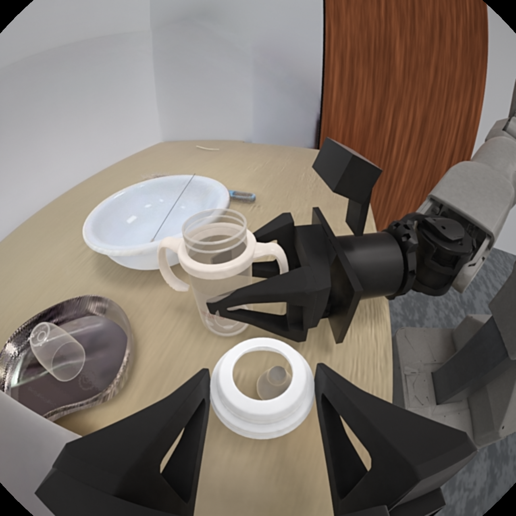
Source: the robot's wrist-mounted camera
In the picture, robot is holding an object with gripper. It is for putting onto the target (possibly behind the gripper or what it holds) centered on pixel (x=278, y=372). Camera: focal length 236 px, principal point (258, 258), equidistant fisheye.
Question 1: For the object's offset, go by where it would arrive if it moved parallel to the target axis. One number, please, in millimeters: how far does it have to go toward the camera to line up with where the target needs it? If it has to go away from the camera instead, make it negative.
-17.1 mm

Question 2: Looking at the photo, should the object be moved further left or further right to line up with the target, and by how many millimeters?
Further right, 7.1 mm
